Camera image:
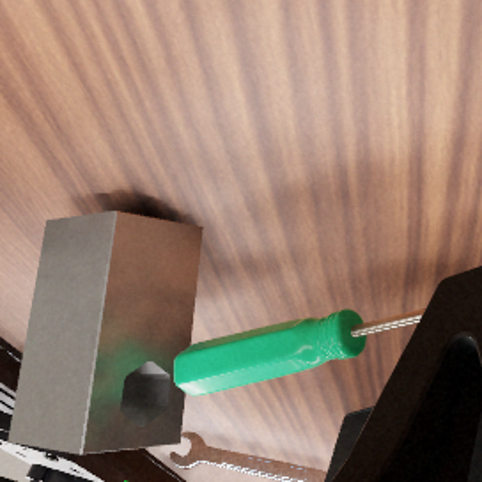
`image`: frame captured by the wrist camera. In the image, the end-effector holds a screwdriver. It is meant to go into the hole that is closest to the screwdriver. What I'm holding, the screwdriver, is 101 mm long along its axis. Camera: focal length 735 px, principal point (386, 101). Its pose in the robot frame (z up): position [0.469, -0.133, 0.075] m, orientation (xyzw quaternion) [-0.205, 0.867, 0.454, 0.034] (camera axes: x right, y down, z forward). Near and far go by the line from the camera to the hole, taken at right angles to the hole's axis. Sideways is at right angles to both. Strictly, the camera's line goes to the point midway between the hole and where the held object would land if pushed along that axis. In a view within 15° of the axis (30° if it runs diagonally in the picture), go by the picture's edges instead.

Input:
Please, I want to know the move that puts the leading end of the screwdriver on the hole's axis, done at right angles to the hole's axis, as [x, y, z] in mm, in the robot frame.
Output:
[3.3, -2.5, 7.0]
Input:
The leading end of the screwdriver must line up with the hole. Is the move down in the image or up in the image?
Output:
Down
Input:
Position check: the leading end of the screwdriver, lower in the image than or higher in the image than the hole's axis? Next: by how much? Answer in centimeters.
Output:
Higher, 0.5 cm
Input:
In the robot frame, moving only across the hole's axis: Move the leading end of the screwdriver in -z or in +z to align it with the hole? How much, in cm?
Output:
+z, 0.7 cm
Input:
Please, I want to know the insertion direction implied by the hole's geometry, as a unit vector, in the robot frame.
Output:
[0.61, 0.80, 0.00]
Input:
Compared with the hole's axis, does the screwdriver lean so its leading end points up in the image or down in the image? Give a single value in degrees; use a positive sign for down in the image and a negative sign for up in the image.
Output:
+10
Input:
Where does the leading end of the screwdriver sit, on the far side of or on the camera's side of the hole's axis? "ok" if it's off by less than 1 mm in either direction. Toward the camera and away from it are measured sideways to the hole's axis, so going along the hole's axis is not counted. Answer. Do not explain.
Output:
Far side
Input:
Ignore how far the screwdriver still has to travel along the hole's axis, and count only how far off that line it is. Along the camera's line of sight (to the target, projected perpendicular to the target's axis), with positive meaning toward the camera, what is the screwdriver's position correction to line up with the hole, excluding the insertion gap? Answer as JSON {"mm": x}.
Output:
{"mm": 6}
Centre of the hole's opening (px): (146, 393)
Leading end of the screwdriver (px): (186, 371)
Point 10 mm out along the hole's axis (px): (174, 396)
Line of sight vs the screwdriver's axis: 39 deg
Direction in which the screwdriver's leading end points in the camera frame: [-0.79, 0.34, 0.51]
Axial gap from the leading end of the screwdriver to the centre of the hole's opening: 0.6 cm
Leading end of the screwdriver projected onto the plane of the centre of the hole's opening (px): (171, 370)
